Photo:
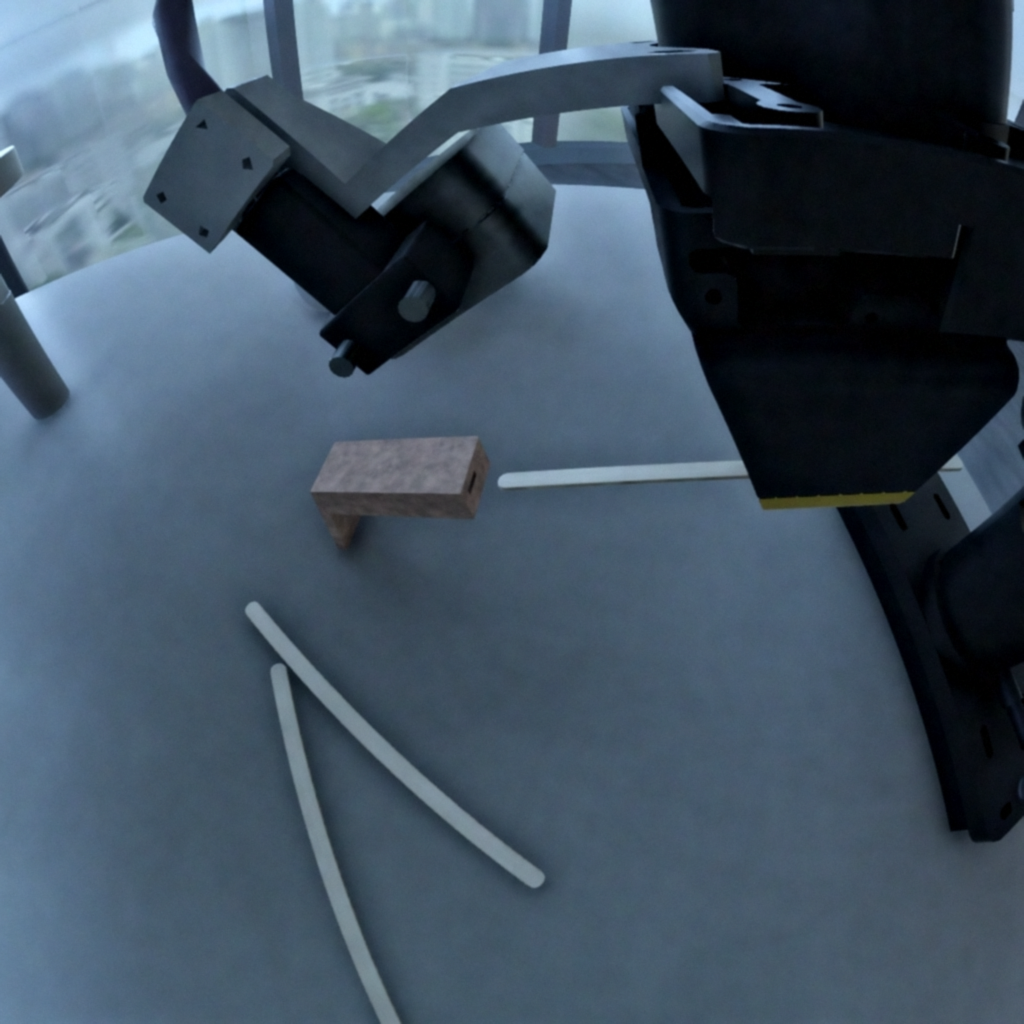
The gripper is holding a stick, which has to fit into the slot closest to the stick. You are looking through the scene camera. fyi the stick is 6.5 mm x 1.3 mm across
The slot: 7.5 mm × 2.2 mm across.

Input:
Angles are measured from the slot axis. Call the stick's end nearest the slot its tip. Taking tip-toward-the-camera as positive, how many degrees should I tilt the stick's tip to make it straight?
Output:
-4 degrees

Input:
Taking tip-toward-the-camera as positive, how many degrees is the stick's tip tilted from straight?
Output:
4 degrees

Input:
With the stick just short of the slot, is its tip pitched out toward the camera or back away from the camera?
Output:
Out toward the camera

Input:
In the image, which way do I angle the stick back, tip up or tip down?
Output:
Tip up
